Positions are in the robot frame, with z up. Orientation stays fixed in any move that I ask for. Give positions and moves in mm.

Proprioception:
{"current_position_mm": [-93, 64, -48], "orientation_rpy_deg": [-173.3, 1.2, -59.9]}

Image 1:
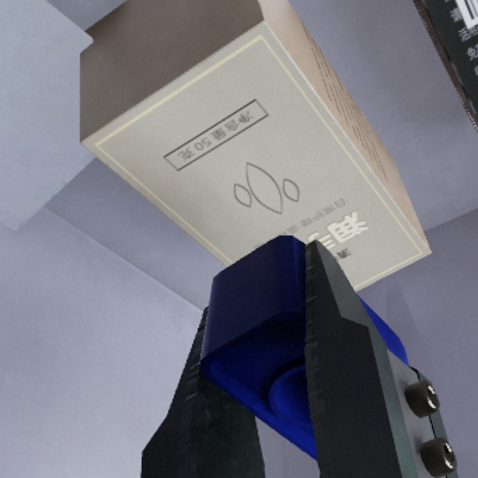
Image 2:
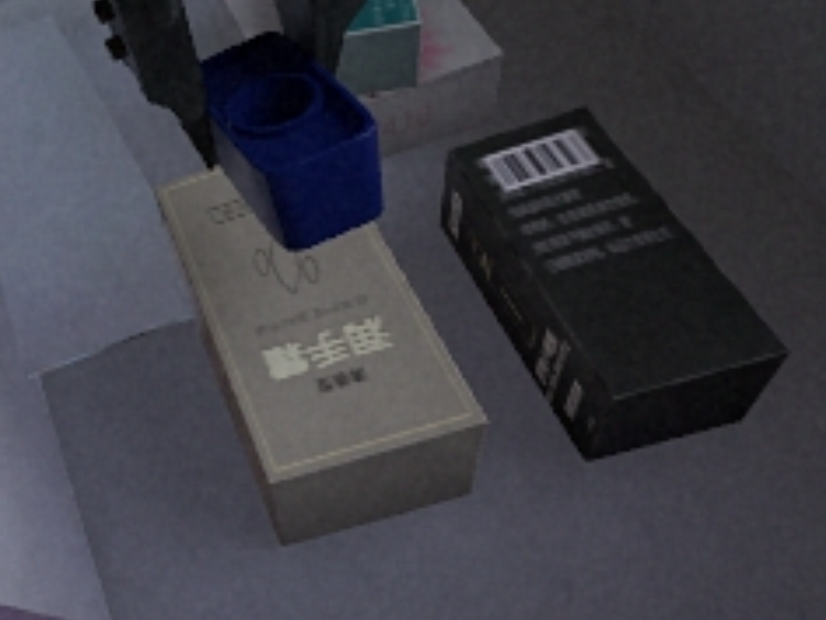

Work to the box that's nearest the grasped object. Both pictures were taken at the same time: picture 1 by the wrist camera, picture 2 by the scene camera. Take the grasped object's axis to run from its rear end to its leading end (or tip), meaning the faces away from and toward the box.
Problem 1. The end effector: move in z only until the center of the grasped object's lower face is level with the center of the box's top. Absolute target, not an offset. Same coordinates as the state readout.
[-93, 64, -86]
